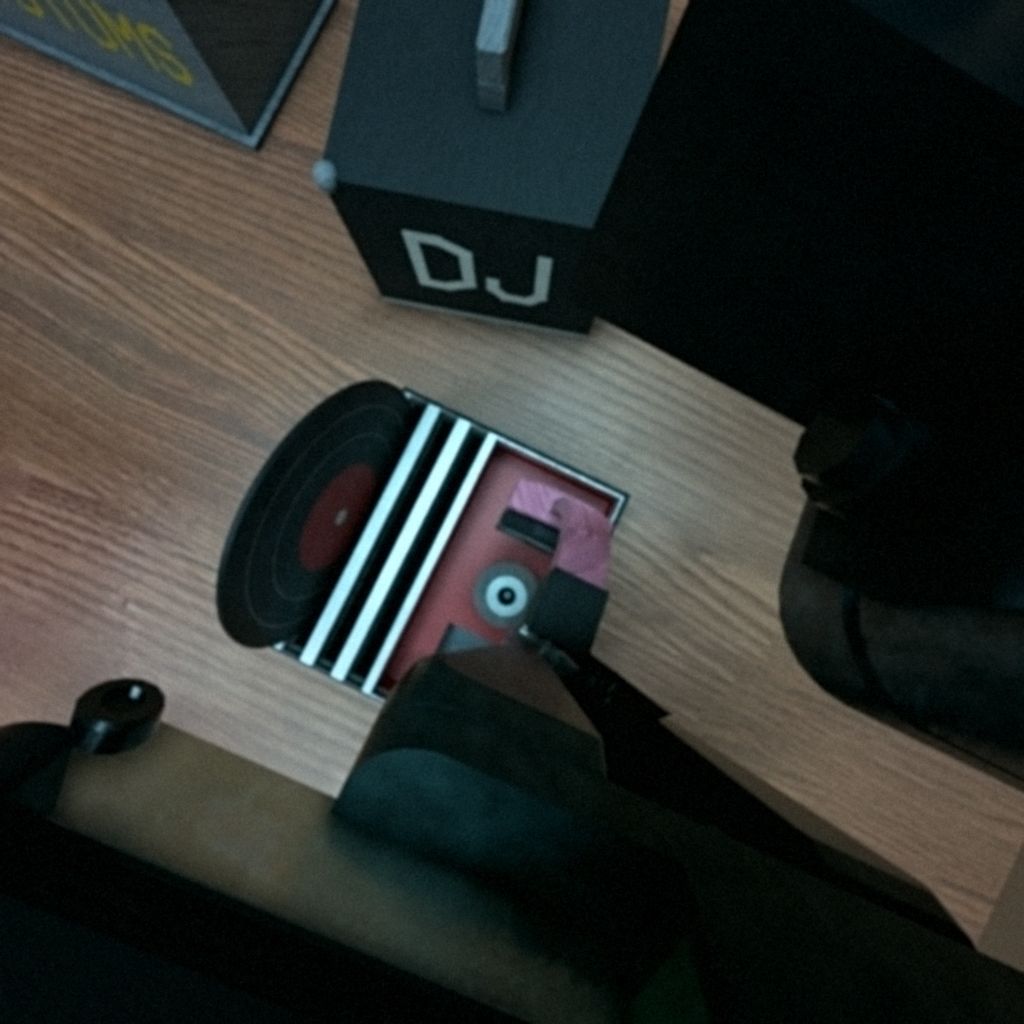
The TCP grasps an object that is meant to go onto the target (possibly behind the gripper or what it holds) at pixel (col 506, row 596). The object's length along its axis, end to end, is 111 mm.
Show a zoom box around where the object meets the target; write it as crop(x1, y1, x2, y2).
crop(360, 450, 690, 780)
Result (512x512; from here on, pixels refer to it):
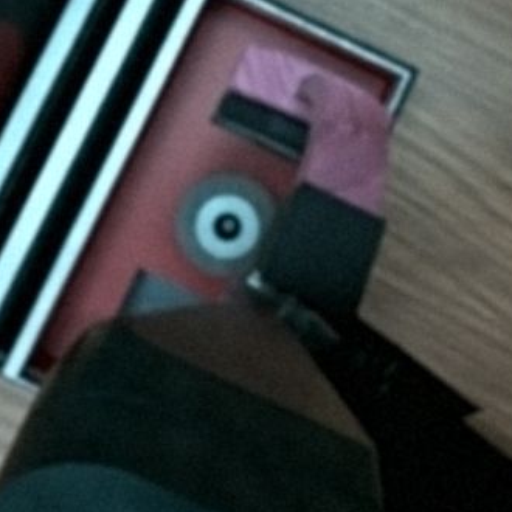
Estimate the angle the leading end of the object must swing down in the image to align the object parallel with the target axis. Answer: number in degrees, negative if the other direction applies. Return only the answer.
1
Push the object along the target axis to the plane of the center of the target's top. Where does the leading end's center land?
(227, 226)
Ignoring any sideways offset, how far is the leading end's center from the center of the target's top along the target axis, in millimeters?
Unclear when looking along the axis: probably 20 to 46 mm. A side view would help.
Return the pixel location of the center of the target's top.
(227, 226)
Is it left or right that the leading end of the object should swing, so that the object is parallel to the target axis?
Right
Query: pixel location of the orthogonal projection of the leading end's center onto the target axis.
(226, 241)
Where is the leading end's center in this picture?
(227, 240)
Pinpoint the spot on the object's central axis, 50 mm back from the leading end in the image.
(243, 274)
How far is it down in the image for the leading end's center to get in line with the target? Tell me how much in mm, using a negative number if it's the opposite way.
0.2
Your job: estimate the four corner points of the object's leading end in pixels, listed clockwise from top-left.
(272, 69), (332, 99), (180, 417), (117, 388)
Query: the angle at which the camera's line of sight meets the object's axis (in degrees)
10°
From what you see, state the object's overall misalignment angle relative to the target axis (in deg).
5°
